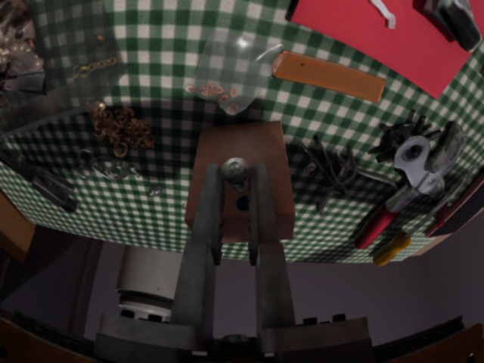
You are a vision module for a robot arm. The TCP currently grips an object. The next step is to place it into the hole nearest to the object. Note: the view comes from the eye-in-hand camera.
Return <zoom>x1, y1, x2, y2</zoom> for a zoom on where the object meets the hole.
<zoom>220, 130, 320, 230</zoom>
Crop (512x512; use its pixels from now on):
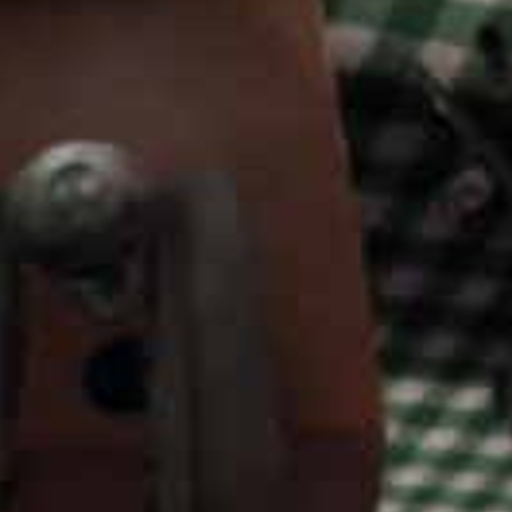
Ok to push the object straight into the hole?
No. Swing the object's rear end 9° away from the viewer, pivoting on its leading end. Then guide it straight in.
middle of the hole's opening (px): [126, 375]
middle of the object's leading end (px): [102, 284]
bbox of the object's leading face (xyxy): [68, 253, 136, 315]
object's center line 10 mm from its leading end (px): [85, 224]
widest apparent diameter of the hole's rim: 84 px
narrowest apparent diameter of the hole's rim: 68 px
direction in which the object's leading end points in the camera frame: [0.13, 0.49, 0.86]
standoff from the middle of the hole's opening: 14.8 mm
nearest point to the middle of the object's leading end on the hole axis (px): [105, 283]
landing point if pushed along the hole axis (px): [123, 377]
